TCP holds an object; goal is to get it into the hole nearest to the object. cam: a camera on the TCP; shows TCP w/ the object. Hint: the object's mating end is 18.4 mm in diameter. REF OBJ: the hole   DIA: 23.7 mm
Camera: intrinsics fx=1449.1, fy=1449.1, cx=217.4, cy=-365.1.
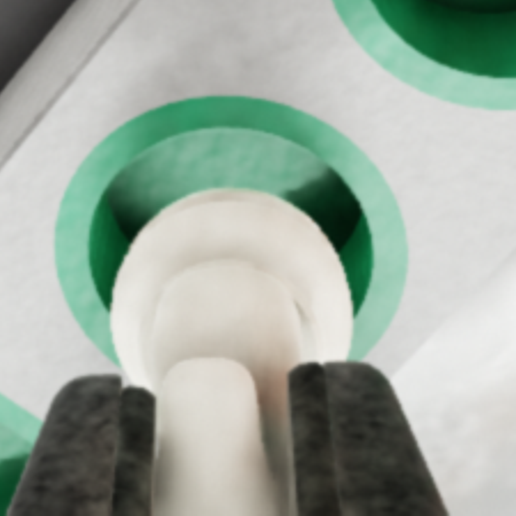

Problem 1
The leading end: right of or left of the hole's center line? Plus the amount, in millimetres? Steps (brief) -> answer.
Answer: Leading end at [233, 284], hole at [230, 255]
Gap along the axis ≈ 5.6 mm
Pushed straight in, it lands at [236, 239]
Its miss has a component of 5.1 px right
Scale that way ≈ 12.08 px/mm
Offset = 5.1 / 12.08 = 0.4 mm
=> Right, 0.4 mm

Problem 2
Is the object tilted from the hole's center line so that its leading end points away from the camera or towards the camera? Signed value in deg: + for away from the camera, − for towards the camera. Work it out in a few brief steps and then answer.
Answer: If it were straight, the object would be seen about 38° from end-on
It's seen about 34° from end-on
Its back end leans 38 - 34 = 4° towards the camera, so its leading end points away from the camera
=> 4

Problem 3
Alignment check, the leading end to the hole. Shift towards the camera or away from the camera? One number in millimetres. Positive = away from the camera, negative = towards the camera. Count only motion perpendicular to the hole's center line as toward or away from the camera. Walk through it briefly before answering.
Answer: Leading end at [233, 284], hole at [230, 255]
Gap along the axis ≈ 5.6 mm
Pushed straight in, it lands at [236, 239]
Its miss has a component of 16.0 px towards the camera
Scale that way ≈ 10.55 px/mm
Offset = 16.0 / 10.55 = 1.5 mm
=> 1.5
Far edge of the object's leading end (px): [226, 386]
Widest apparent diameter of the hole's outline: 286 px
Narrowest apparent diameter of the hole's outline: 247 px
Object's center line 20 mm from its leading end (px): [222, 470]
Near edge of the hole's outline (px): [238, 127]
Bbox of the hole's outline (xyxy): [88, 127, 372, 376]
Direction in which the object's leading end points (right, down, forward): [0.04, -0.16, 0.99]
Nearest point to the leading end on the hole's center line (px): [226, 301]
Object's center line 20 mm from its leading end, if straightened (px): [220, 488]
